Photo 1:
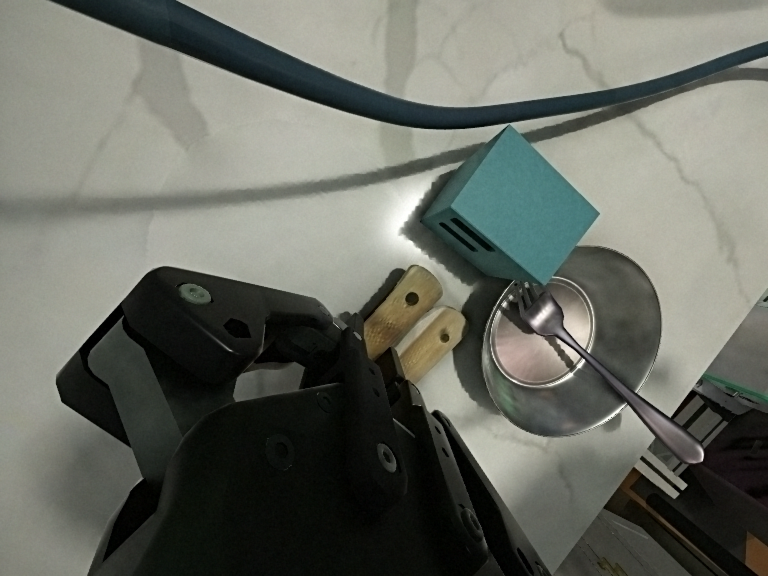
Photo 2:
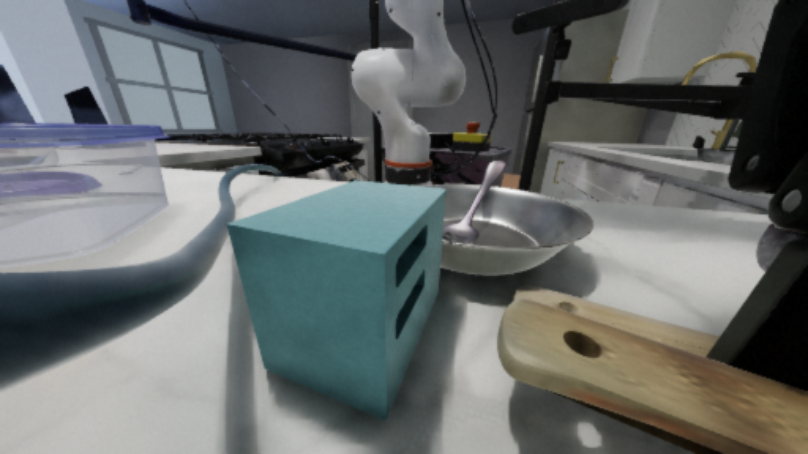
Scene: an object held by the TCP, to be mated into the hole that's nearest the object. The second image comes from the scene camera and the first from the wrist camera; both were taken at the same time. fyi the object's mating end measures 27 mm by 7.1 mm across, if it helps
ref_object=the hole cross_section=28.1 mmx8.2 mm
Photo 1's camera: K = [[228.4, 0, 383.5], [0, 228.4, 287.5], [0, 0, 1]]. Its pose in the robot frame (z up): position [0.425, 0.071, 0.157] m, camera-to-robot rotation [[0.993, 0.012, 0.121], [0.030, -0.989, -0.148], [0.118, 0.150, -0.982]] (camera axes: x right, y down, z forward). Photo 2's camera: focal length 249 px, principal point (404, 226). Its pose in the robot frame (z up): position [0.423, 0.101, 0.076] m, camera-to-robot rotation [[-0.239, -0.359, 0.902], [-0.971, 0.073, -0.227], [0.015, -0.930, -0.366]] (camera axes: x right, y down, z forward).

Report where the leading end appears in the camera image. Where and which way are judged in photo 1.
(432, 274)
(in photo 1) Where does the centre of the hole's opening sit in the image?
(458, 237)
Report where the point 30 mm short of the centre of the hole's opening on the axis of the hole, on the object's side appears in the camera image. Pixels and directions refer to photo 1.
(428, 279)
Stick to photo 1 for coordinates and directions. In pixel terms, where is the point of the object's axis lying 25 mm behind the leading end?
(403, 304)
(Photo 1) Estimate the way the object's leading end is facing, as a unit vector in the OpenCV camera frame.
[0.69, -0.72, -0.08]
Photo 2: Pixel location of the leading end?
(499, 325)
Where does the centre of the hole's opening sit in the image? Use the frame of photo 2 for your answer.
(412, 299)
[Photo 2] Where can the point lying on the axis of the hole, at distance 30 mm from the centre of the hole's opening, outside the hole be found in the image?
(516, 325)
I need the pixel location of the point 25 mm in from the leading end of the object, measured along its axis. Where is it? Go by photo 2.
(605, 365)
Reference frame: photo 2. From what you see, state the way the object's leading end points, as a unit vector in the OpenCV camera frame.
[-0.88, -0.23, 0.41]
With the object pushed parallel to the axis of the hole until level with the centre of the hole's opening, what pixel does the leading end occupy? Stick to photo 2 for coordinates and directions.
(413, 303)
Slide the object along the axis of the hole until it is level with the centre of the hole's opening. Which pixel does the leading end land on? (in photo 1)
(458, 239)
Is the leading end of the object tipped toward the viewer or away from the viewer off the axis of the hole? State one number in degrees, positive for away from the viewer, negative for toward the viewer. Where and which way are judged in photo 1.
0
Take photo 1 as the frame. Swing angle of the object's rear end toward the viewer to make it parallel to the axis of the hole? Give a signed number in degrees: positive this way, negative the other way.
0
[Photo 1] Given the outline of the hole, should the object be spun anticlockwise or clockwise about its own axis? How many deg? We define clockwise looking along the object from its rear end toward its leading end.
0°
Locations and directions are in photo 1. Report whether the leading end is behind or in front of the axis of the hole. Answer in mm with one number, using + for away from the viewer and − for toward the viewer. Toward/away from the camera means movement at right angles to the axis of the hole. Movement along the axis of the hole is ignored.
2.7
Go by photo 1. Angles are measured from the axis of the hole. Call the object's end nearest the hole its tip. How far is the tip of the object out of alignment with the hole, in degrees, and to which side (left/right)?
8 degrees, right
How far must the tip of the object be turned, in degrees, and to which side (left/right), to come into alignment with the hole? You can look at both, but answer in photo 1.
8 degrees, left
